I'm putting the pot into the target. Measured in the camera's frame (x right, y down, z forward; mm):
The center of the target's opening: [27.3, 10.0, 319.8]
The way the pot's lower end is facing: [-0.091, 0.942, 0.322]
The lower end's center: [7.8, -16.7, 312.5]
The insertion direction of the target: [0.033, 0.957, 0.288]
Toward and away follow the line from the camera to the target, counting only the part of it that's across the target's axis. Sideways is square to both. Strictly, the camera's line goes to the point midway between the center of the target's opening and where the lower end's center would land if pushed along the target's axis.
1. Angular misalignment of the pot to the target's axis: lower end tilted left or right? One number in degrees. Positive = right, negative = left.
-7

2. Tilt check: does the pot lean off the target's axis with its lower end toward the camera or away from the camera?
away

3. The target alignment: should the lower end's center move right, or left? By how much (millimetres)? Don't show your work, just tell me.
18.6 mm right
